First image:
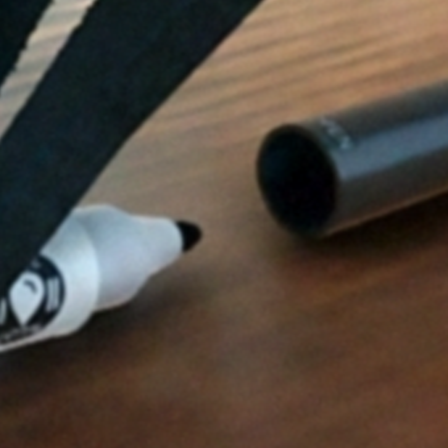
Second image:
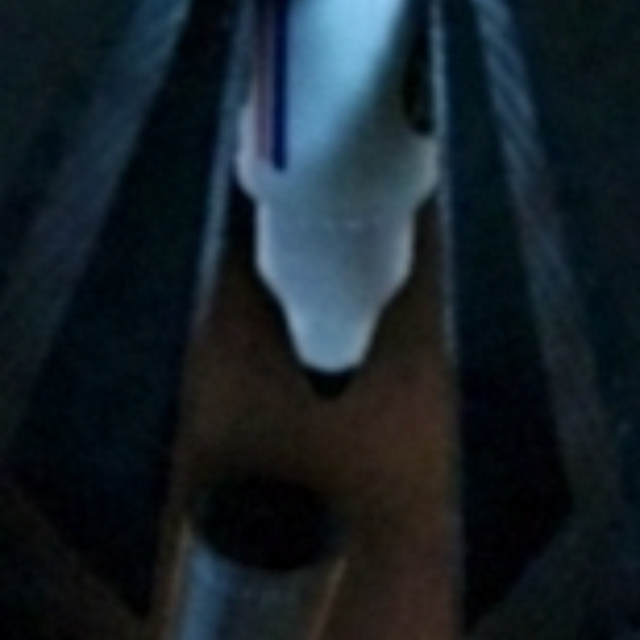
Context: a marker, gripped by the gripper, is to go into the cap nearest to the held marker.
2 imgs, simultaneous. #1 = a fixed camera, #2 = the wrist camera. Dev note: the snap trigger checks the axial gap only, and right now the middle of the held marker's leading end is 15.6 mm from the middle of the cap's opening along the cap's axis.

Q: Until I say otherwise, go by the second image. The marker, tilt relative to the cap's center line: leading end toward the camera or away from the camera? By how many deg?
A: away, 7 degrees
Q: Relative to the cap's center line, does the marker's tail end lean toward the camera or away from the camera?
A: toward
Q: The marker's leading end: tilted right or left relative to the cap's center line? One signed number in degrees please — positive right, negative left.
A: +8
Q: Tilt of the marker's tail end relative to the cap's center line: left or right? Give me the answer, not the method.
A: left
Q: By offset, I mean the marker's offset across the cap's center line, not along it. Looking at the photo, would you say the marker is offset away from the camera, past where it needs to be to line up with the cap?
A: Yes
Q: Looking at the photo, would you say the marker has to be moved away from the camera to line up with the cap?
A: No
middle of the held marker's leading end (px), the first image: [197, 232]
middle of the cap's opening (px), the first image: [298, 181]
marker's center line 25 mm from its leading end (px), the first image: [64, 265]
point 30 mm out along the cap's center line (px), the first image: [122, 238]
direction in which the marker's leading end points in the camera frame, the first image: [0.75, -0.15, 0.64]
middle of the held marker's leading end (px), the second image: [329, 397]
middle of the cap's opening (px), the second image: [269, 522]
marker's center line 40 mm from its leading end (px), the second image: [341, 45]
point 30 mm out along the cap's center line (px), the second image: [325, 294]
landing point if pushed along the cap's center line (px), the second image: [300, 506]
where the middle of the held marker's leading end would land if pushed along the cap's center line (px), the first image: [286, 203]
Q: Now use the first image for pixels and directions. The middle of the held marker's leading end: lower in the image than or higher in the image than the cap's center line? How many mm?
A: lower, 2.2 mm
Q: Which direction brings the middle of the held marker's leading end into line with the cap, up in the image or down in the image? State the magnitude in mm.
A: up, 2.2 mm
